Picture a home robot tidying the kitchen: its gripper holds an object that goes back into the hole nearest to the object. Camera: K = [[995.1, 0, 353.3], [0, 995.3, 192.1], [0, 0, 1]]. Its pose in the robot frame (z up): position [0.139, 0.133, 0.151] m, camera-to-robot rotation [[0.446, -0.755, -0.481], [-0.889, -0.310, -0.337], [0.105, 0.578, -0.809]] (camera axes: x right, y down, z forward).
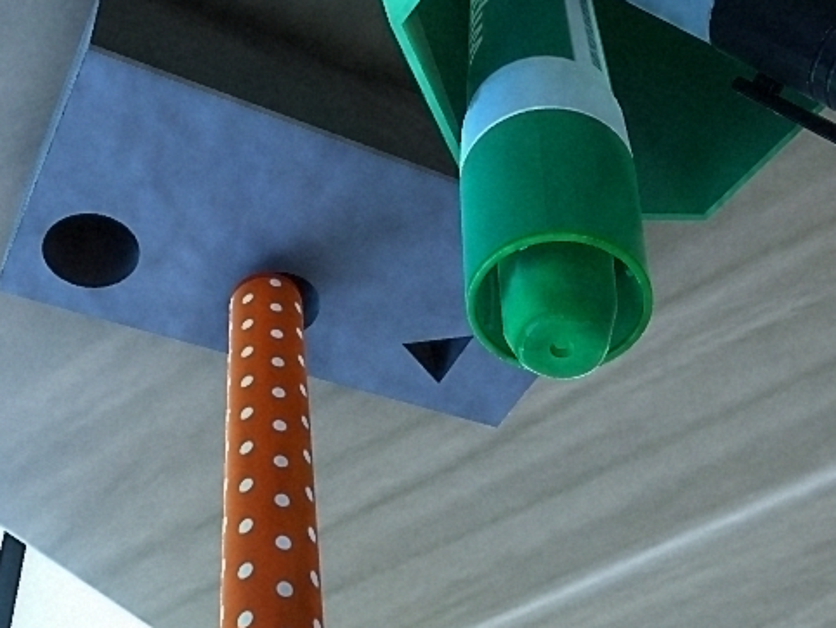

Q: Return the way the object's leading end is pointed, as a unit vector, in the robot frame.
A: [-0.05, -0.05, -1.00]
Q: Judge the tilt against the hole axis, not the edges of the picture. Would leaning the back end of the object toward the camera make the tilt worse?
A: Yes
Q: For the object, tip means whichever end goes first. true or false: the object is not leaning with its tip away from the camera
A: false
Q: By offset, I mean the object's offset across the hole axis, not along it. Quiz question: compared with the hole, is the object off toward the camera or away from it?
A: Toward it
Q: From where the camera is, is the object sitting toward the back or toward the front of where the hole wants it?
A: front
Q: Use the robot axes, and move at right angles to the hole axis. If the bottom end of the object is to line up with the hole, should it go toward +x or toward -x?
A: -x
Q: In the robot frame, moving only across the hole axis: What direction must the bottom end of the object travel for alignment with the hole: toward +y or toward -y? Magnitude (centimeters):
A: 0.39 cm -y
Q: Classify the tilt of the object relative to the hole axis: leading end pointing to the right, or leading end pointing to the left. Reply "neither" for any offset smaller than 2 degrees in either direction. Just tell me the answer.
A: neither
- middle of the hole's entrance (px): x=276, y=306
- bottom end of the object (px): x=266, y=298
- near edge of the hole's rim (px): x=274, y=272
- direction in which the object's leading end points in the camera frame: [-0.08, -0.53, 0.85]
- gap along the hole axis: 0.32 cm
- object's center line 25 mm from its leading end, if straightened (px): x=270, y=391
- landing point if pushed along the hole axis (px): x=265, y=288
